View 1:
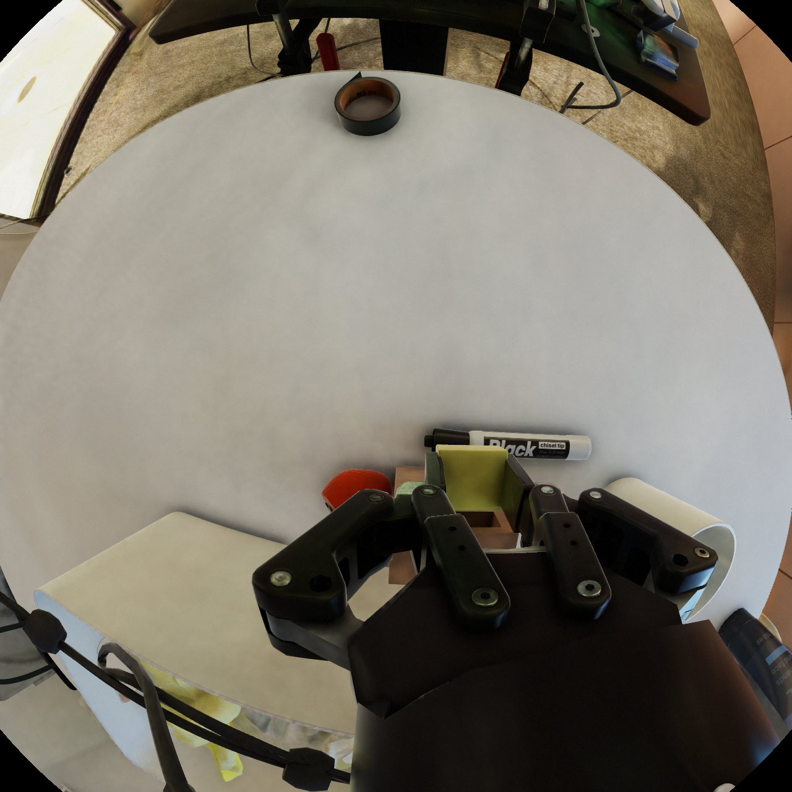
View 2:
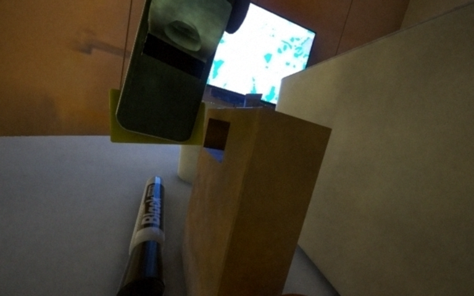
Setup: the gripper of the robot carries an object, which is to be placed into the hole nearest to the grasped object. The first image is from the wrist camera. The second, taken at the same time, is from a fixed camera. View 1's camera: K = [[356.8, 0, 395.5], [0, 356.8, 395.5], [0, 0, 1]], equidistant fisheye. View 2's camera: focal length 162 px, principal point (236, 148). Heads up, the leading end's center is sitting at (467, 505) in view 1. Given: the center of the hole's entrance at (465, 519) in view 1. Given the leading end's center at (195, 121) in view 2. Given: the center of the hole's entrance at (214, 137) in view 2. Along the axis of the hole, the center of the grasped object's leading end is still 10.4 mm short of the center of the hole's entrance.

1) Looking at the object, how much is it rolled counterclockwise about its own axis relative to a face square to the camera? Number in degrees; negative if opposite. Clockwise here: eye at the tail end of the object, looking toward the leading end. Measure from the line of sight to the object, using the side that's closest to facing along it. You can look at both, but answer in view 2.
-3

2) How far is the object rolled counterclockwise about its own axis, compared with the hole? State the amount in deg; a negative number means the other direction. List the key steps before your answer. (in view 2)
Across its leading end, its midline runs from (194, 138) to (197, 103)
Matched to the hole, that would run from (194, 138) to (197, 103)
So it's rolled about 0°
So: 0

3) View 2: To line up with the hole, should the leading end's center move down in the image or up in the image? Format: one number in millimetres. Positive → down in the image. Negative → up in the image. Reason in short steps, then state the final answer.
Leading end at (195, 121), hole at (214, 137)
Gap along the axis ≈ 10.4 mm
Pushed straight in, it lands at (217, 126)
Its miss has a component of 11.2 px up in the image
Scale that way ≈ 2.04 px/mm
Offset = 11.2 / 2.04 = 5.5 mm
So: +5.5
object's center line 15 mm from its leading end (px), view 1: (469, 475)
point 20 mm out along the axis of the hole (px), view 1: (469, 482)
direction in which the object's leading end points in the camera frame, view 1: [-0.03, 1.00, 0.02]
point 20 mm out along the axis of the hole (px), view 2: (171, 128)
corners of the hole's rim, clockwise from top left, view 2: (209, 117), (230, 121), (221, 164), (203, 147)
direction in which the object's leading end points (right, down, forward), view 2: [0.90, 0.02, 0.44]
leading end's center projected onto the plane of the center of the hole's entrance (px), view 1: (464, 524)
